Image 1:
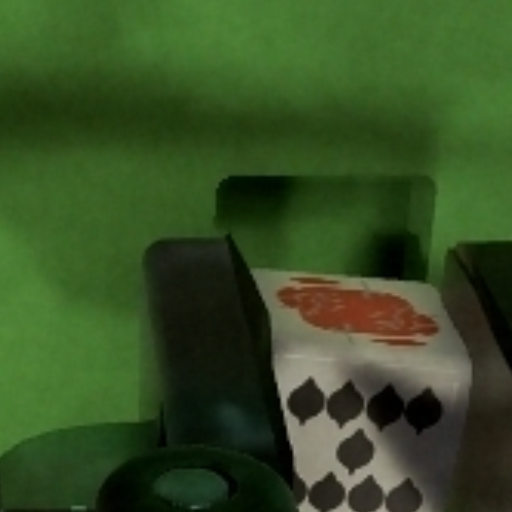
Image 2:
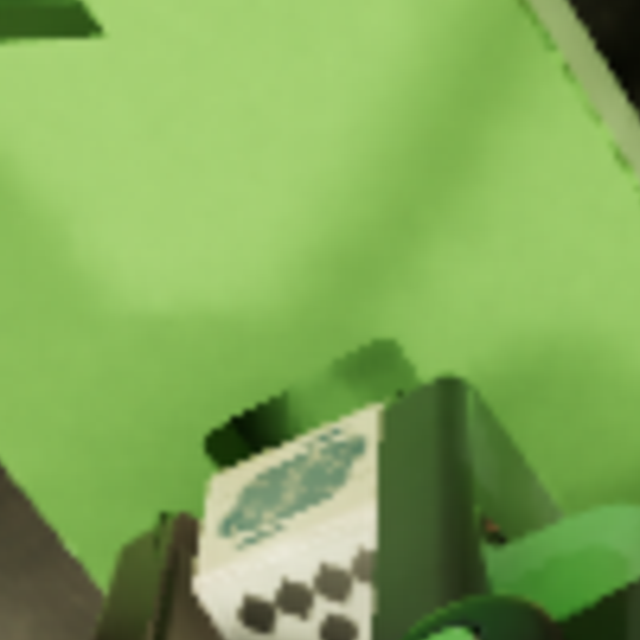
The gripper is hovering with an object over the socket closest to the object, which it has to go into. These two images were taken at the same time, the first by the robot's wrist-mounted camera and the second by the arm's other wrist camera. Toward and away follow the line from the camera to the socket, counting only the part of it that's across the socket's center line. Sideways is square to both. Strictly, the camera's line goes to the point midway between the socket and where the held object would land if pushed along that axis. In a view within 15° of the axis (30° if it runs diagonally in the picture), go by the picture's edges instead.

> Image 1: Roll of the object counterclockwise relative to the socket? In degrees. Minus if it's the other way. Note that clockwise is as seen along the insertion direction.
-6
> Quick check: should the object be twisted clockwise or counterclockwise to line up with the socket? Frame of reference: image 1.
counterclockwise
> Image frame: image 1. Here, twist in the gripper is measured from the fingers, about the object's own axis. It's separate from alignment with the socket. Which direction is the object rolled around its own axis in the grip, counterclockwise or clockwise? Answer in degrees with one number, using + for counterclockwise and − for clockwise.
-5
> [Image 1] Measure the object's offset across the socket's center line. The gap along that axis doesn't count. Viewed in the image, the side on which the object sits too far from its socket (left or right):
Left
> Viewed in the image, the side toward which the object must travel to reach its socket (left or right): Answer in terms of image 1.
Right
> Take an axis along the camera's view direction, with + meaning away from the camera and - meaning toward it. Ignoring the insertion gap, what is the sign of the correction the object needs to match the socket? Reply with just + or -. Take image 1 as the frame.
-
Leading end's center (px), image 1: [321, 361]
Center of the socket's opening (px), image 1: [318, 277]
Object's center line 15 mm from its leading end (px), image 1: [351, 446]
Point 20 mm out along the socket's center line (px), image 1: [356, 381]
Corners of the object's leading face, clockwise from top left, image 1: [238, 261], [438, 278], [401, 456], [209, 441]
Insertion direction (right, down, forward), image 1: [-0.02, -0.49, 0.87]
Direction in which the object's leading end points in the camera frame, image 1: [-0.02, -0.48, 0.88]
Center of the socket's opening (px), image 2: [351, 473]
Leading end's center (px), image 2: [345, 515]
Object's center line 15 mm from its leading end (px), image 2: [340, 623]
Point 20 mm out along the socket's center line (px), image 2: [344, 604]
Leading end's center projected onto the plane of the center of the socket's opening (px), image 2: [348, 444]
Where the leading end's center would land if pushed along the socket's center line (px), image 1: [302, 303]
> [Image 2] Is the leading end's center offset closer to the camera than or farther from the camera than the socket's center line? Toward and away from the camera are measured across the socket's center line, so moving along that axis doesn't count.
Closer
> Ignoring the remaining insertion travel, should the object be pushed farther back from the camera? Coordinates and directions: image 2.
Yes.
